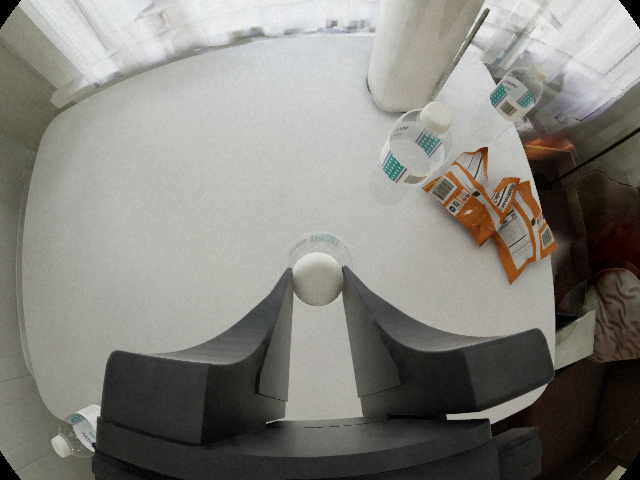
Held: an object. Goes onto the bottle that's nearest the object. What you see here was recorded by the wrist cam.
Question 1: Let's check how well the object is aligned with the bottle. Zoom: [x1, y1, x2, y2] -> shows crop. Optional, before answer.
[290, 220, 410, 340]
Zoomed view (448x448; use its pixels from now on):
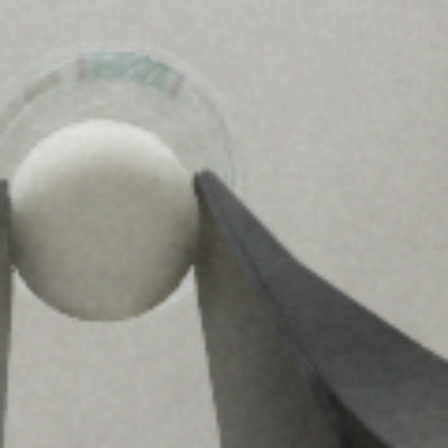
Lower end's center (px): [101, 212]
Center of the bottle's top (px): [111, 164]
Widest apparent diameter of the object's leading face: 188 px
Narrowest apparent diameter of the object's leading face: 180 px
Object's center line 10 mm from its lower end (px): [104, 231]
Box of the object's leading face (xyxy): [7, 120, 195, 301]
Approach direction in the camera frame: [-0.01, 0.16, 0.99]
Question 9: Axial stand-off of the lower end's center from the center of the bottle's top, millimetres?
Can't tell exactly from nearly end-on: about 7 to 26 mm. A side view would help.
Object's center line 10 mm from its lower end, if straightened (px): [101, 211]
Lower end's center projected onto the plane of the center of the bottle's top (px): [101, 215]
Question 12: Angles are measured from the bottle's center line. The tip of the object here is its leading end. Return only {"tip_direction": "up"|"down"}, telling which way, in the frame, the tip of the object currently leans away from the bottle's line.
{"tip_direction": "up"}
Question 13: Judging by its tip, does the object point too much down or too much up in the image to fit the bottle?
up
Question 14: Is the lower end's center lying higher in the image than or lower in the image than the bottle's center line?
Lower
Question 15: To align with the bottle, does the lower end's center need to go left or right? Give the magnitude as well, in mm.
1.7 mm right
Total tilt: 16 degrees
